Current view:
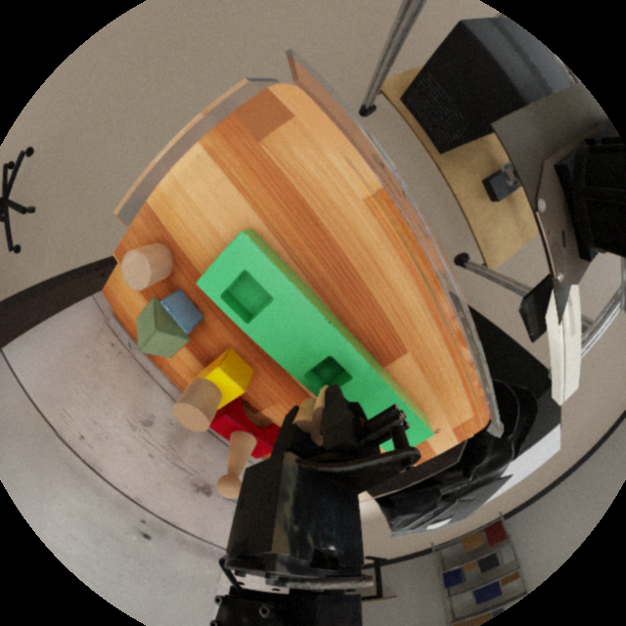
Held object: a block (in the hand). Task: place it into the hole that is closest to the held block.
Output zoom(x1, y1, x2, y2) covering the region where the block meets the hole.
zoom(260, 310, 400, 450)
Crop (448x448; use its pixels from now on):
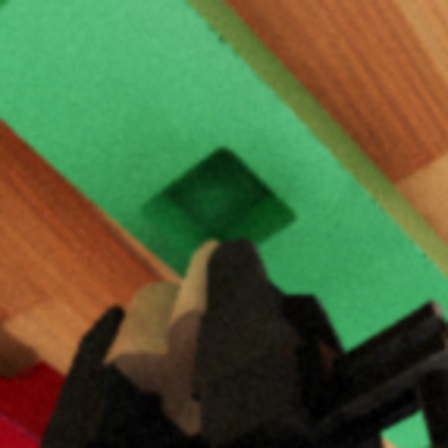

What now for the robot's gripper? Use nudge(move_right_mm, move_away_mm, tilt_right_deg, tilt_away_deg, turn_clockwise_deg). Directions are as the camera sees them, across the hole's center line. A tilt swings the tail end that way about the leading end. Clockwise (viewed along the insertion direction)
nudge(2.0, -11.5, 9, 10, 2)
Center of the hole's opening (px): (217, 213)
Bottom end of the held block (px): (209, 305)
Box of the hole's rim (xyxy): [133, 143, 300, 275]
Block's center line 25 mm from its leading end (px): (189, 379)
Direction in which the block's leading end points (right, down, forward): [0.19, -0.21, 0.96]
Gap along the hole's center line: 17.4 mm
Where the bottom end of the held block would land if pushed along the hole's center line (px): (209, 253)
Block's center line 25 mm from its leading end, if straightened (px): (210, 396)
